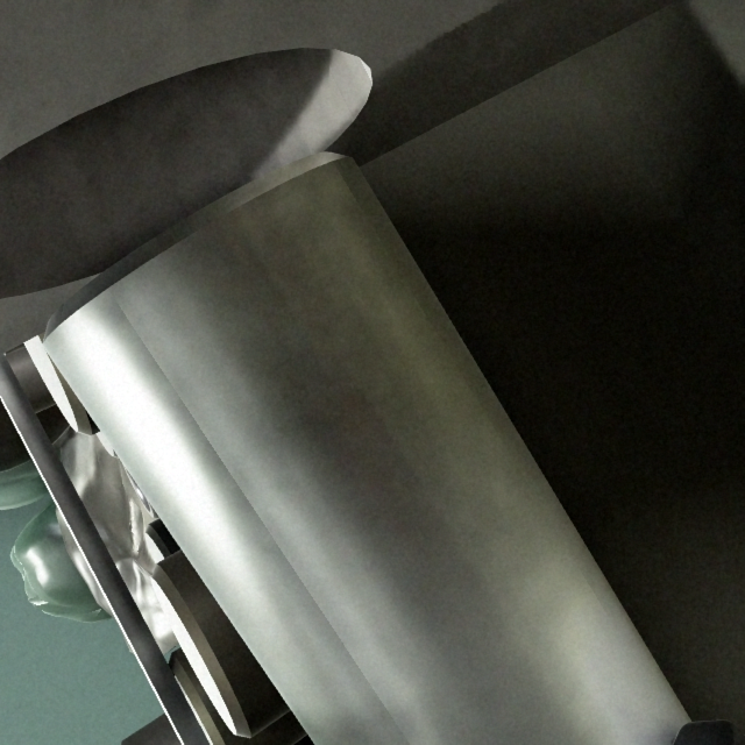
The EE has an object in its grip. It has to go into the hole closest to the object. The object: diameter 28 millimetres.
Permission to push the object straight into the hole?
Not yet. Swing the object's tail end 6 degrees to the left and 5 degrees toward the viewer, pivoting on its leading end. Move the object 10 mm toward the viewer. Then guide it straight in.
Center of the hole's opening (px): [155, 191]
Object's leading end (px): [195, 240]
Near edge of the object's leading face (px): [185, 214]
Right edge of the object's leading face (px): [343, 151]
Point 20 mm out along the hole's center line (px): [291, 457]
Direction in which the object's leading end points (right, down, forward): [-0.52, -0.84, -0.13]
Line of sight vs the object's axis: 83 degrees
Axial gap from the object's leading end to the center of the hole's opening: 2 mm
